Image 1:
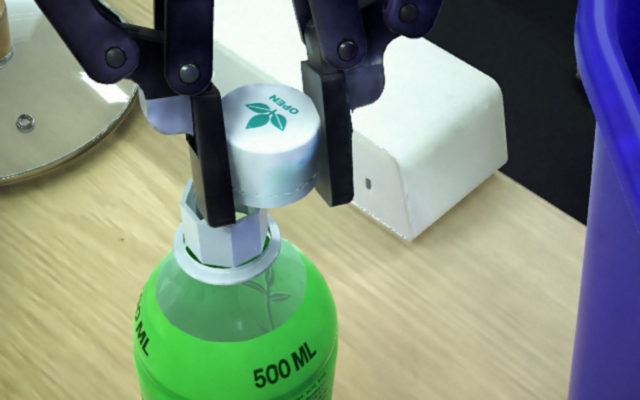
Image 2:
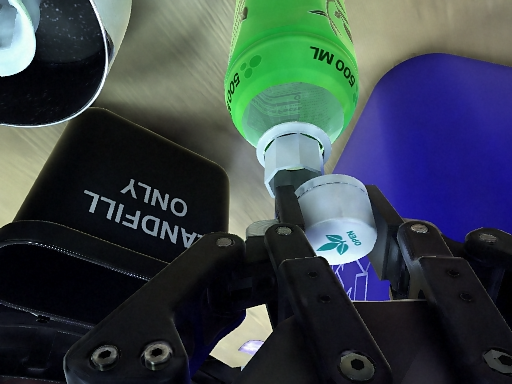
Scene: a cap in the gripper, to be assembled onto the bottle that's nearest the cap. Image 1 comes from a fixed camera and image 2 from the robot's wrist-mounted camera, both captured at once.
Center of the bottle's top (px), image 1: (223, 196)
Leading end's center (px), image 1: (266, 171)
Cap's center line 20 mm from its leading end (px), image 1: (266, 117)
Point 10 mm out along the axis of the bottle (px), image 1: (220, 171)
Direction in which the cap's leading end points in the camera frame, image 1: [-0.04, 0.72, 0.70]
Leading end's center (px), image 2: (328, 199)
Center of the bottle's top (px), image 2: (295, 184)
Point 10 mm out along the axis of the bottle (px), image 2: (295, 204)
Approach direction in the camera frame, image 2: [0.03, -0.76, 0.64]
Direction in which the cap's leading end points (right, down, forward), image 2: [-0.03, -0.75, 0.66]
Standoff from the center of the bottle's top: 6.7 mm
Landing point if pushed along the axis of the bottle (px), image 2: (327, 186)
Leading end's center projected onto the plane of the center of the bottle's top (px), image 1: (267, 188)
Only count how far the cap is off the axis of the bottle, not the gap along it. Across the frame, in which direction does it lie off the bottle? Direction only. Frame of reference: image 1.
right
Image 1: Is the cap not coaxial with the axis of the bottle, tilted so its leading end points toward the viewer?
Yes
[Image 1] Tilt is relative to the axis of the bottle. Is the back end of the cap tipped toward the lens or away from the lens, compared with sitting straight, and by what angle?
Away from the lens, 2°
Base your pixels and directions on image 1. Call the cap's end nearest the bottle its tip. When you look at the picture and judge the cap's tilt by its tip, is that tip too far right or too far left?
The tip is too far left.
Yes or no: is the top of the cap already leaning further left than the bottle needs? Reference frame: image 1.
no
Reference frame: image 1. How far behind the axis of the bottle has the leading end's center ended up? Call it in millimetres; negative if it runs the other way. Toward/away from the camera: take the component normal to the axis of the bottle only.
1.7
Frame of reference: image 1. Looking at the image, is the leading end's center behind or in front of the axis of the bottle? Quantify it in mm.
Behind, 1.7 mm
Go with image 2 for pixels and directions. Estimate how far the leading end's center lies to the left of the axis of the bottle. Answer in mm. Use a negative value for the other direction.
-12.6
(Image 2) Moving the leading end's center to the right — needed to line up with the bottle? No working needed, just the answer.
No
